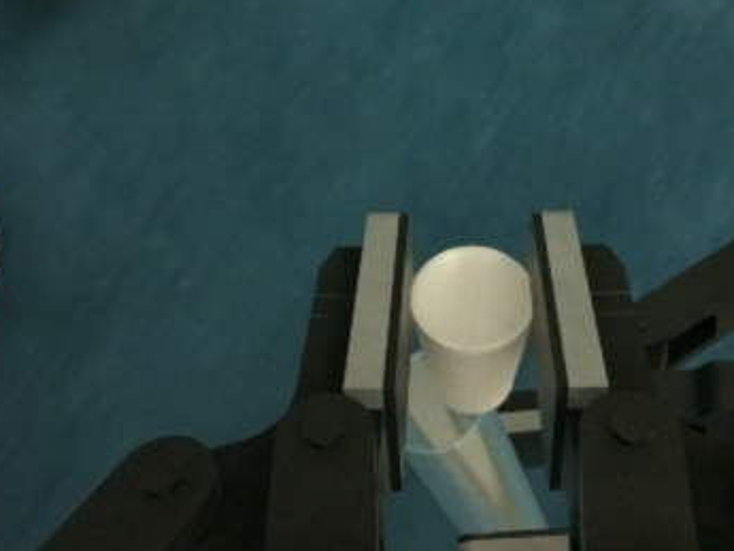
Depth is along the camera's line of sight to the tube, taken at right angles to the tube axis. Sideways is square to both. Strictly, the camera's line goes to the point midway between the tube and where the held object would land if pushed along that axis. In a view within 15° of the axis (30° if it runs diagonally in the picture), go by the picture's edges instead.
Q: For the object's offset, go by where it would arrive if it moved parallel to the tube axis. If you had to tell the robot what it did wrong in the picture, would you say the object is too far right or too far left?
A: I'd say it's too far right.
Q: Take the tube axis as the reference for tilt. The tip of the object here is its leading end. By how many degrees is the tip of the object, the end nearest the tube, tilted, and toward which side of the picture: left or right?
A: 12.9° to the left
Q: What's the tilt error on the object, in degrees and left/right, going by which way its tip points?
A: 12.9° left
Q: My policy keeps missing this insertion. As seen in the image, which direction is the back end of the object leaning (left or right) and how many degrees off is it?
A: Right, 12.9 degrees
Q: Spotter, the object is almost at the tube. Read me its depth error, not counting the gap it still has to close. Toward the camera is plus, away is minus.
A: +4 mm
